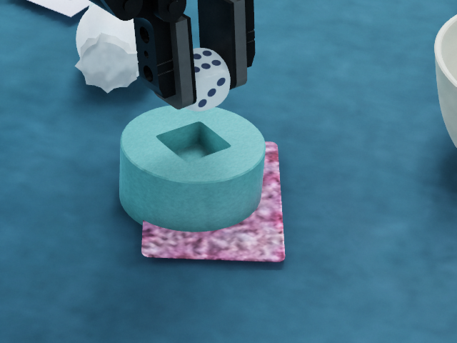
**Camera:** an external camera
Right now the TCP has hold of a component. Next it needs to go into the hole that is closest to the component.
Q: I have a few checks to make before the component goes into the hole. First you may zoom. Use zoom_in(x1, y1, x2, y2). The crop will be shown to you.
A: zoom_in(130, 30, 280, 180)
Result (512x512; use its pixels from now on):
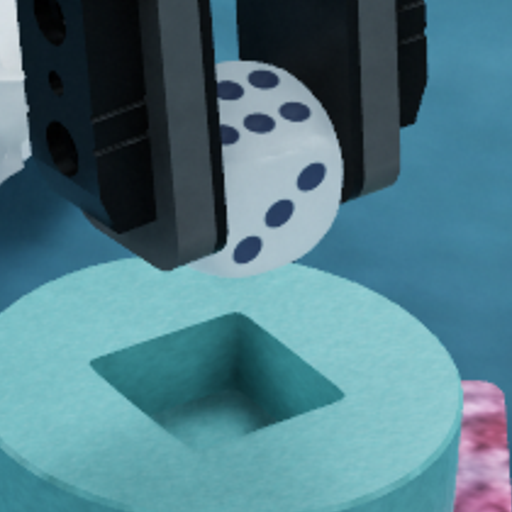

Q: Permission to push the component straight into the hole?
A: Not yet. Swing the component's tail end 9° away from the camera, pivoting on its leading end. Turn it 3° counterclockwise, as seen from its tail end. Then guide it straight in.

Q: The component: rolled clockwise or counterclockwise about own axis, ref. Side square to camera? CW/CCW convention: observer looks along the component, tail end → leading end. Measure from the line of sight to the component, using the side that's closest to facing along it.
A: Counterclockwise
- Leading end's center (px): (233, 230)
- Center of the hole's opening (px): (216, 379)
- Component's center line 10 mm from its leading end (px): (237, 162)
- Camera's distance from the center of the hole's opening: 56.0 cm
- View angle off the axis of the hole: 57°
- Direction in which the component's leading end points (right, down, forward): [-0.07, 0.73, 0.68]
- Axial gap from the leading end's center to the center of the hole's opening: 2.0 cm
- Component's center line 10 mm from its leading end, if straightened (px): (237, 154)
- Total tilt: 9°
